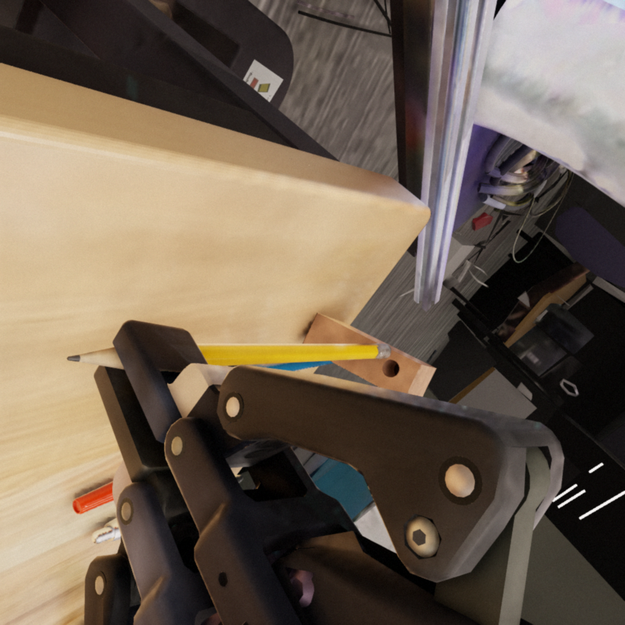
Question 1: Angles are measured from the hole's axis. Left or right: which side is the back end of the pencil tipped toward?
Left

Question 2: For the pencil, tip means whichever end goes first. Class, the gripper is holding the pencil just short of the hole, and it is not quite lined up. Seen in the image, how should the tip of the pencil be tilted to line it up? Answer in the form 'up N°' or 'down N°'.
down 4°

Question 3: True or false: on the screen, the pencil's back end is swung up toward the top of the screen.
False

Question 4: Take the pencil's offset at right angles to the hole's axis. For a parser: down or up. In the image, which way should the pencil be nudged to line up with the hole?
down

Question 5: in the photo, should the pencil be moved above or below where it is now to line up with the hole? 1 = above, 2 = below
2
